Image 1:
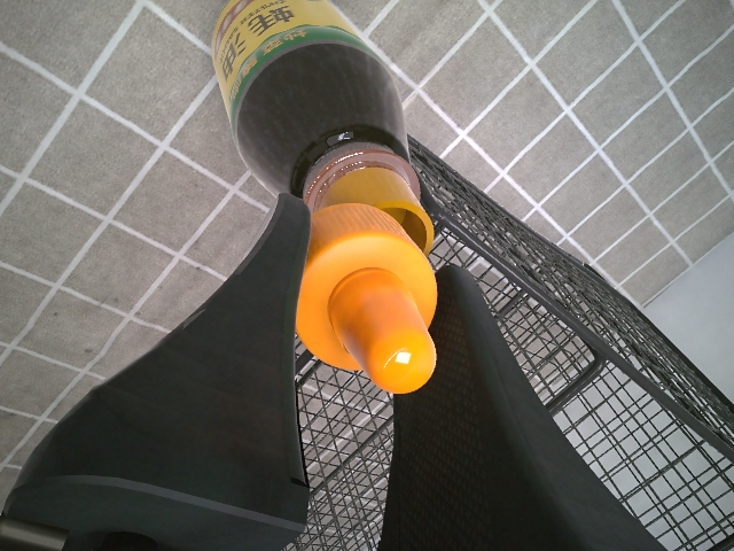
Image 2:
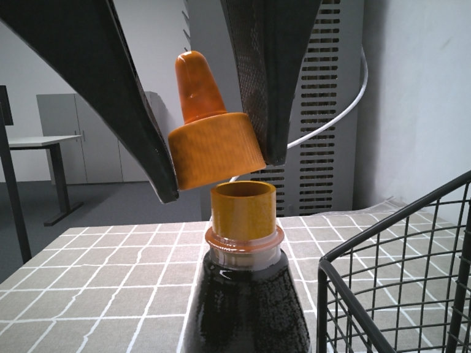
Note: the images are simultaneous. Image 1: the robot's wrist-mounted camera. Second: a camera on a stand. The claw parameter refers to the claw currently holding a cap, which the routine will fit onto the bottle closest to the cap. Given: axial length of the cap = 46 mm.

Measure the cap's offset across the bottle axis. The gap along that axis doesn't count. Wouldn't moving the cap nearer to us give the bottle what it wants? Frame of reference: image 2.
No
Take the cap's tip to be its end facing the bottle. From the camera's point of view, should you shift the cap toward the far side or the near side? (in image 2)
The far side
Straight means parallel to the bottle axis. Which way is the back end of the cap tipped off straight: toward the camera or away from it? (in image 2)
The back end is tipped away from the camera.
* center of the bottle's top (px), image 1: (384, 246)
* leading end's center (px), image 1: (346, 271)
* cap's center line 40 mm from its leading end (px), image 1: (399, 354)
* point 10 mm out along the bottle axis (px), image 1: (398, 271)
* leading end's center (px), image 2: (223, 179)
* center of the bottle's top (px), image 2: (243, 188)
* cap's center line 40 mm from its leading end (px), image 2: (193, 70)
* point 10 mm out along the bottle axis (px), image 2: (242, 163)
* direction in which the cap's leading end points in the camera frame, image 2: [0.27, 0.96, 0.01]
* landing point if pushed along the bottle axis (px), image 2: (223, 195)
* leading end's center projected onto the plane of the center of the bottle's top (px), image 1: (340, 256)
